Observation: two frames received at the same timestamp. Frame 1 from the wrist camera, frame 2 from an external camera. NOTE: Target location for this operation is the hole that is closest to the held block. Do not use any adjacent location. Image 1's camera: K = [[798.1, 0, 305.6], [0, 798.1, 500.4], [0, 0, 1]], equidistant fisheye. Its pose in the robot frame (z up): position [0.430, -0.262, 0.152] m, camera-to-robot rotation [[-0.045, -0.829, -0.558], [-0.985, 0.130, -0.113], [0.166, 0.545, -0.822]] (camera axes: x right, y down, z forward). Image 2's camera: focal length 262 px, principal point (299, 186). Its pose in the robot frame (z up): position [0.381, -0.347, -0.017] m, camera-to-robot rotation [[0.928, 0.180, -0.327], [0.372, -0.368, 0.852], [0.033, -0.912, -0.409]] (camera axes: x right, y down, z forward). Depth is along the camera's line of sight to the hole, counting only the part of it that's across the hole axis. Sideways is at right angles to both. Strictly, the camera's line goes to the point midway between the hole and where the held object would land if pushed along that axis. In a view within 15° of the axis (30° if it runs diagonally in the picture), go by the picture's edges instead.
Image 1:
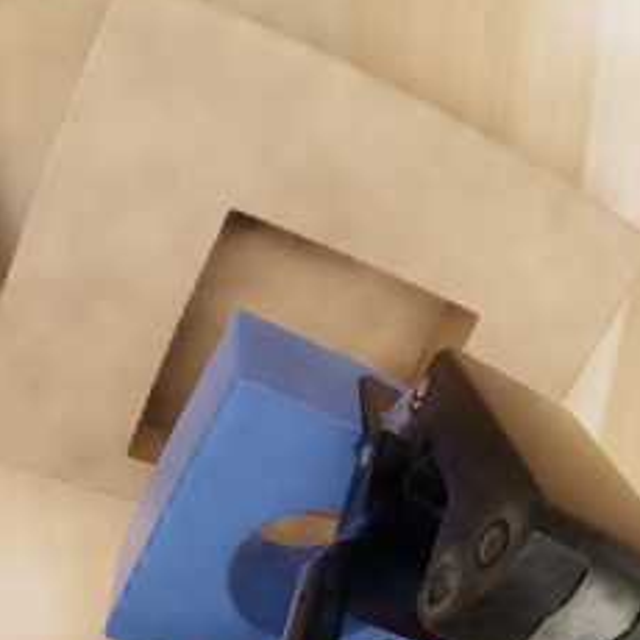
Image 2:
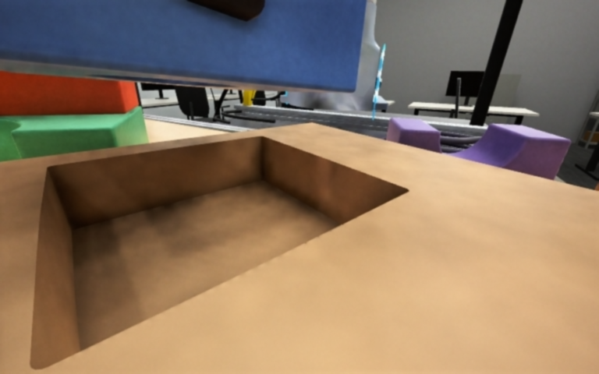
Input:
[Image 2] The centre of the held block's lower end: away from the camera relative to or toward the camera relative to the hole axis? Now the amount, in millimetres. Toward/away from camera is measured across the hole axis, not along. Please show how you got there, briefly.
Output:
Image 2: leading end at (170, 82), hole at (220, 177)
Image 1: leading end at (305, 488), hole at (302, 384)
Let g be the gap along the axis, d the offset away from image 2's camera, and s the offset to the right in image 2
s ≈ -10.2 mm
In image 2 it looks 28.4 mm out along the axis: 0.93 g + 0.37 d + 0.03 s = 28.4
In image 1 it looks -8.9 mm across the axis (right is positive): -0.89 d - 0.45 s = -8.9
Solving: g = 24.8 mm, d = 15.2 mm
Answer: 15.2 mm away

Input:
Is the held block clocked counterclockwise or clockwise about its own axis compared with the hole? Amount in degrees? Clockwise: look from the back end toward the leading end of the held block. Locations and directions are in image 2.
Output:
2° clockwise

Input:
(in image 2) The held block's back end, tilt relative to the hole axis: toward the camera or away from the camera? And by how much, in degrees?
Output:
5° away

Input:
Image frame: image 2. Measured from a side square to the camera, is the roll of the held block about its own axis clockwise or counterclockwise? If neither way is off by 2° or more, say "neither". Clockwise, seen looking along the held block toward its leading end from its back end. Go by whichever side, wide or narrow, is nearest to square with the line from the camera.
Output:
Counterclockwise

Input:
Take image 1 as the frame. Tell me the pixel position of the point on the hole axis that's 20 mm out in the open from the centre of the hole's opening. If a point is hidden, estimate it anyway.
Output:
(314, 417)

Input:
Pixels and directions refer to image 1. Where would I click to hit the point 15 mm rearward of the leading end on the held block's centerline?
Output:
(309, 521)

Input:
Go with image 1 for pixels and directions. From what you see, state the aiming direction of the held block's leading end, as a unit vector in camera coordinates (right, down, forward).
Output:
[-0.07, -0.56, 0.82]

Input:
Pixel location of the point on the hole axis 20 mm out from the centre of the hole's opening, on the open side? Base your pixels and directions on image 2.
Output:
(213, 106)

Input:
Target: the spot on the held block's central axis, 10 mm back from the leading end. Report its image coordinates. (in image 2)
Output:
(166, 43)

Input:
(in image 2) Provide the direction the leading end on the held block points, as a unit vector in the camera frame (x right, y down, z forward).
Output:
[-0.06, 0.95, 0.32]

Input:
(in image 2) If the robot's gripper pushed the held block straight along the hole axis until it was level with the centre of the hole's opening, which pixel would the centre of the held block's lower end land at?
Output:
(183, 164)

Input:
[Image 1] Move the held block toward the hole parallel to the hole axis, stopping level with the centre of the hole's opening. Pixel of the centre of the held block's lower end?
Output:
(291, 442)
